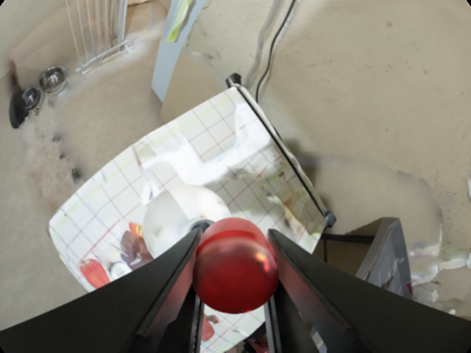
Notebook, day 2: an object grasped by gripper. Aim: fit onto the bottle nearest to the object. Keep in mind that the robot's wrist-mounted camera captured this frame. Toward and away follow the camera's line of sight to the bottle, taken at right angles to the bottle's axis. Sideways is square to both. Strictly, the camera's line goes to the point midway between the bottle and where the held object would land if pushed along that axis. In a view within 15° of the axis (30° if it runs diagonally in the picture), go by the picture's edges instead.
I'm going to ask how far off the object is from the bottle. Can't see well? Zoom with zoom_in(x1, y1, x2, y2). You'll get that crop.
zoom_in(110, 140, 320, 350)
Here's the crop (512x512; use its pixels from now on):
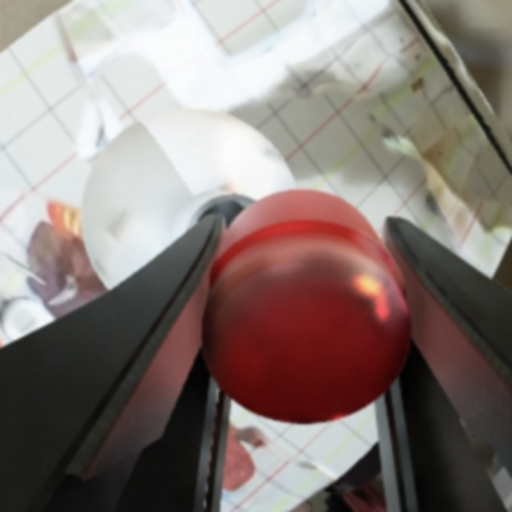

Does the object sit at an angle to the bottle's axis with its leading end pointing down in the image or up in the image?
Up

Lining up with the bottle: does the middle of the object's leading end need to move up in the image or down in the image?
Down

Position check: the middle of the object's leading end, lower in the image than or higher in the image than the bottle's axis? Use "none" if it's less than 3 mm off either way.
none

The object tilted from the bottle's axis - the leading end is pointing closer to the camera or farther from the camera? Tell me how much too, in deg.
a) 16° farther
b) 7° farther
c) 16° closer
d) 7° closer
a

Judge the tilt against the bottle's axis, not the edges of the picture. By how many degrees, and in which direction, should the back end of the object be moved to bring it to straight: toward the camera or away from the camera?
16°, away from the camera

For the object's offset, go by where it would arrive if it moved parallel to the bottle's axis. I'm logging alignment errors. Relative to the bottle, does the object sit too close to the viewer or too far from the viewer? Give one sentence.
It sits too far from the viewer.

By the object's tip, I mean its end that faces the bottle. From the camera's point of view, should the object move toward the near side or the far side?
Toward the near side.
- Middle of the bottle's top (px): [232, 241]
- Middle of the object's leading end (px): [300, 265]
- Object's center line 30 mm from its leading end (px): [308, 351]
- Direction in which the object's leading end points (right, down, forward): [-0.04, 0.01, 1.00]
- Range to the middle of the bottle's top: 11.4 cm
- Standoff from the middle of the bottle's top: 31.2 mm
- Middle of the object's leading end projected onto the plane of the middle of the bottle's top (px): [245, 239]
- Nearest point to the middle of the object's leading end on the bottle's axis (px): [284, 268]
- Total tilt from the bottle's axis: 24°
